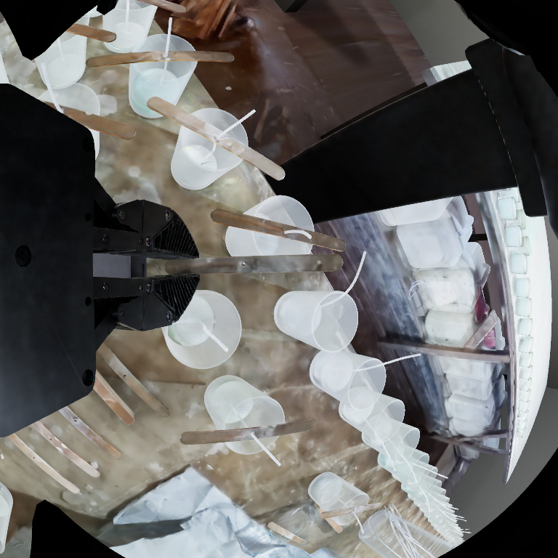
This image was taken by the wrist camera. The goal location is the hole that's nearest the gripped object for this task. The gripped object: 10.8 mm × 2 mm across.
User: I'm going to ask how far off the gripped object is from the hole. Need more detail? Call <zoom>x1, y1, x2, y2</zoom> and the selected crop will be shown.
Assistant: <zoom>120, 230, 230, 340</zoom>
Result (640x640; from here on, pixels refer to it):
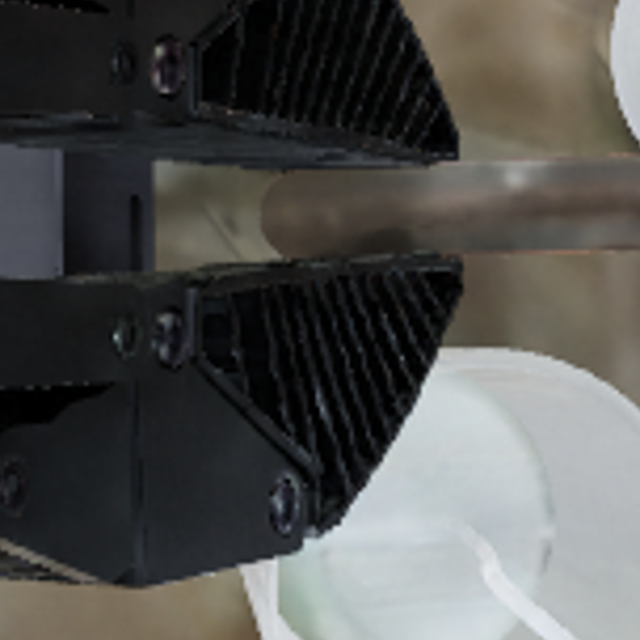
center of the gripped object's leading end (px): (261, 216)
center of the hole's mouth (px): (135, 246)
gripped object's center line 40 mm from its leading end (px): (573, 204)
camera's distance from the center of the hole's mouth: 21.1 cm
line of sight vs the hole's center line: 63 deg
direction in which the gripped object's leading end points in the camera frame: [-0.99, 0.02, 0.10]
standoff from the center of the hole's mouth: 16.5 mm
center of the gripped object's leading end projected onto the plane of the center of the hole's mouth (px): (140, 219)
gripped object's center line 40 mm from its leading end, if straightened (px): (582, 208)
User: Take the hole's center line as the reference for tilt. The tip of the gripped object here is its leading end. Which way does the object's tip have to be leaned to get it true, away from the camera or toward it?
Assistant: Toward
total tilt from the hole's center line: 6 deg
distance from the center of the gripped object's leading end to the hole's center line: 3.6 mm
